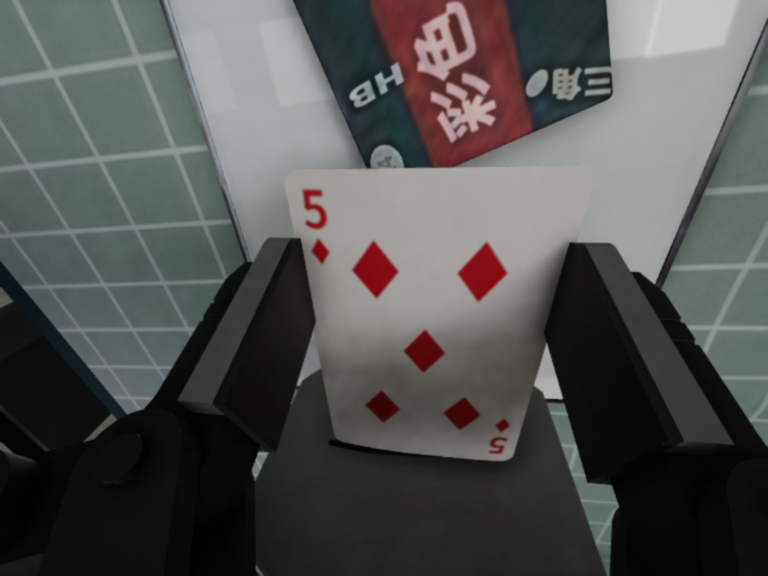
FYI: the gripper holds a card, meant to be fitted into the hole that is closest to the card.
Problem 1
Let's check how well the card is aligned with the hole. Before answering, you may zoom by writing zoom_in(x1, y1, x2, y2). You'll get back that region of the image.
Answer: zoom_in(170, 120, 610, 560)
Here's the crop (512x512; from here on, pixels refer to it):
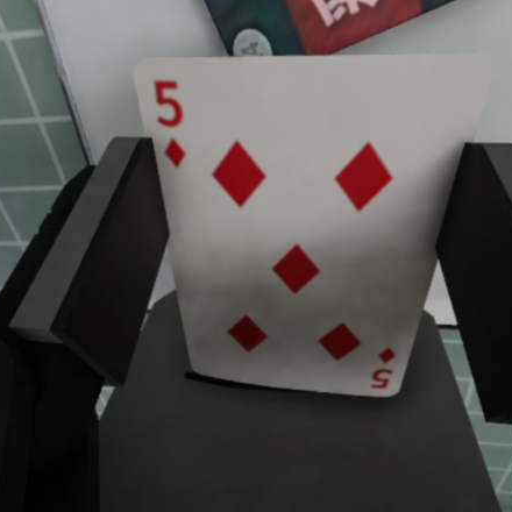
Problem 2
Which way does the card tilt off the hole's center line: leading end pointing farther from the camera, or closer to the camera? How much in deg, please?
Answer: 0°
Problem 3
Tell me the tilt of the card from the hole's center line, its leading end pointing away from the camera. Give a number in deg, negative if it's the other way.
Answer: 0
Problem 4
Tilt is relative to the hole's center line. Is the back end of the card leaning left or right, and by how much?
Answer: Right, 3°
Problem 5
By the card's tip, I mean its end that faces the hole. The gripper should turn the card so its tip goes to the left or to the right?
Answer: So the tip goes to the right.
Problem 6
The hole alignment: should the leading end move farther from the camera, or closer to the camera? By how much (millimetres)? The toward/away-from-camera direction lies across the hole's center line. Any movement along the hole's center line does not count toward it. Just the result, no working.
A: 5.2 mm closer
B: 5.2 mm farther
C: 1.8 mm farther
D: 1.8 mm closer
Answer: B
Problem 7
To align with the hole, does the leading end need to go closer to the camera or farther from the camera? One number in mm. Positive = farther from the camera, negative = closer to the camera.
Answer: 5.2
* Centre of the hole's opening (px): [279, 384]
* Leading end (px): [290, 386]
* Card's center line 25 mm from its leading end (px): [293, 324]
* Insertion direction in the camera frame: [0.09, 0.85, 0.52]
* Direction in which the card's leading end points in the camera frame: [0.03, 0.85, 0.52]
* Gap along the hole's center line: 7.4 mm
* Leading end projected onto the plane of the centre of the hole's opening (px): [291, 402]
